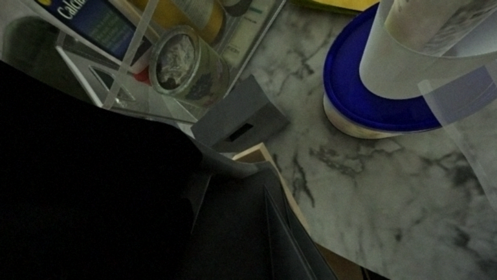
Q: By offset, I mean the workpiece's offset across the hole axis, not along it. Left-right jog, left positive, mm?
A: -2 mm

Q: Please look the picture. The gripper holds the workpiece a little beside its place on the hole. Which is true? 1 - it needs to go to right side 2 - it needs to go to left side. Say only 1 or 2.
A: 1

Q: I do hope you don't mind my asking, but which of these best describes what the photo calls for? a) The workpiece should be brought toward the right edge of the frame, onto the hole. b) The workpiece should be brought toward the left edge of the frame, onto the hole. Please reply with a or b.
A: a

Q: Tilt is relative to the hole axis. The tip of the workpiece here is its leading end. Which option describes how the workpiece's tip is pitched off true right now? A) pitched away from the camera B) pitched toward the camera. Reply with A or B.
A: B

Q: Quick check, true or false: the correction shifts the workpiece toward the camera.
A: False

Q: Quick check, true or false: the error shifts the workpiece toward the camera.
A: True

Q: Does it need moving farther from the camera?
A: Yes.
